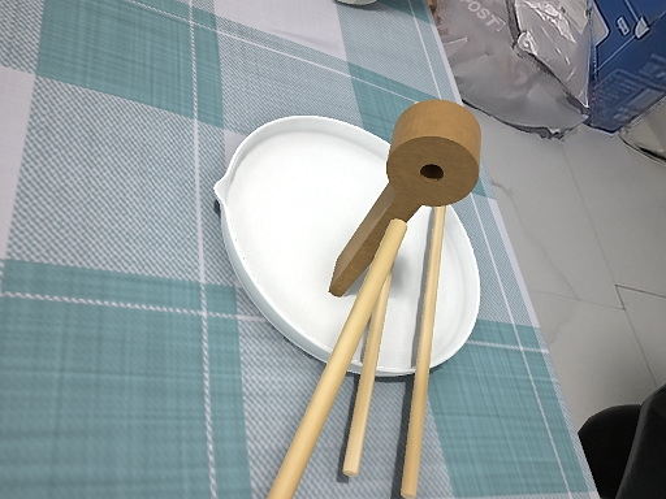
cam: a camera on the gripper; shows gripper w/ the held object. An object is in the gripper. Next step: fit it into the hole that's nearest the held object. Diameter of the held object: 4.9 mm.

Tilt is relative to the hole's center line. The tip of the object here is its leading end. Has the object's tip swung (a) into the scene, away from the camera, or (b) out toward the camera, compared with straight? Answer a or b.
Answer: b
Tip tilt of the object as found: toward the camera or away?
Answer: As found, the tip is tilted 12.6° toward the camera.
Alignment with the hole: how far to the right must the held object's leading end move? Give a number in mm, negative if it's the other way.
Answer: 6.6
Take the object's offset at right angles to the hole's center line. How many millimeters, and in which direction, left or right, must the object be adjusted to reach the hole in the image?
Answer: 6.6 mm, right
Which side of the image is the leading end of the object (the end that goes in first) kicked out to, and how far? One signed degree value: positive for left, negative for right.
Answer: -11.7°
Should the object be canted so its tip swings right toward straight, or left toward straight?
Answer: Left
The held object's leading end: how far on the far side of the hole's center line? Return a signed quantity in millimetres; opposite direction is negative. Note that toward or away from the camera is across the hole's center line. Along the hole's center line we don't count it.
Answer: -3.1
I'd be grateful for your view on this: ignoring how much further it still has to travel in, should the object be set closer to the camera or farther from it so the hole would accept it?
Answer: farther
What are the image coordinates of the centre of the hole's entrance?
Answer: (431, 173)
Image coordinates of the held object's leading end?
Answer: (399, 223)
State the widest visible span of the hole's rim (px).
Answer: 24 px
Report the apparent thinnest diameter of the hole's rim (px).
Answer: 18 px
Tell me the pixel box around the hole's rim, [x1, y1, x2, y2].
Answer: [419, 163, 443, 182]
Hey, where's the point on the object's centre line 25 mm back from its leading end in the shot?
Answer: (365, 302)
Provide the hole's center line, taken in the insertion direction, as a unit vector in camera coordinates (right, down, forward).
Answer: [0.20, -0.73, 0.66]
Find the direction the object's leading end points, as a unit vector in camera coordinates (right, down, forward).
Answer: [0.39, -0.80, 0.45]
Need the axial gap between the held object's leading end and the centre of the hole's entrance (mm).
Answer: 26.2 mm
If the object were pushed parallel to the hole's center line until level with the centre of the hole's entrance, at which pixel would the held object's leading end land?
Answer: (410, 162)
